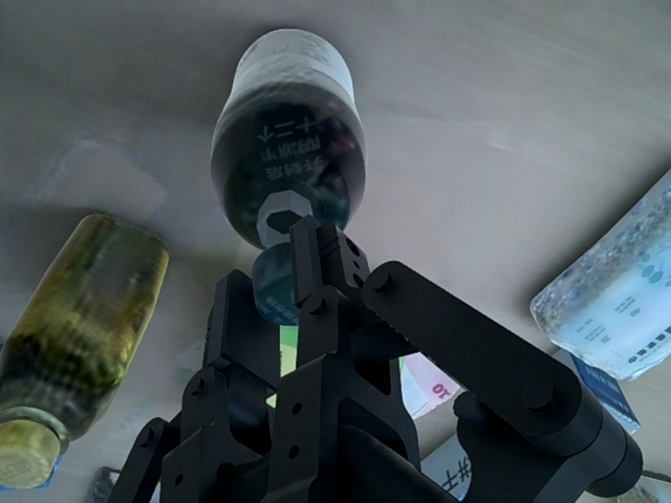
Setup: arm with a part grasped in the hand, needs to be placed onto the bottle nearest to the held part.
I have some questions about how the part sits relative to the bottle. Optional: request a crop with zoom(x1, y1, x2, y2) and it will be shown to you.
zoom(210, 160, 370, 320)
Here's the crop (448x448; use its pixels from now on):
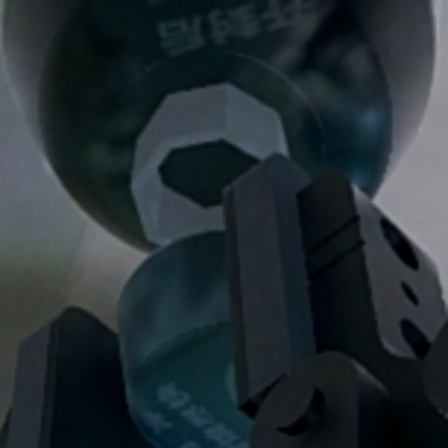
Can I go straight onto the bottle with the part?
Not yet. Tilt the part's back end 8.0° left and 8.3° closer to the camera, pivoting on its leading end. Move the part 2.1 mm left and 2.9 mm closer to the camera. Then slide it straight on.
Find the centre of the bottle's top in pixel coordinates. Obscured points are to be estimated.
[211, 199]
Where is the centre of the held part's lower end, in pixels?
[224, 304]
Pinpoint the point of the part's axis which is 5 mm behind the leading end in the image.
[228, 335]
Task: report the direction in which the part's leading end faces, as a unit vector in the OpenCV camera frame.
[-0.17, -0.65, 0.74]
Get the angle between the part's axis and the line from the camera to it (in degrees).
43.1
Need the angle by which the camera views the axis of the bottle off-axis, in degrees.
30.6
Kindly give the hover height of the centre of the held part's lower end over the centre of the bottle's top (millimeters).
18.5
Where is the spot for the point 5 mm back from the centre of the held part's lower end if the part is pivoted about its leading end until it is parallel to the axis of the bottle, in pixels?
[222, 330]
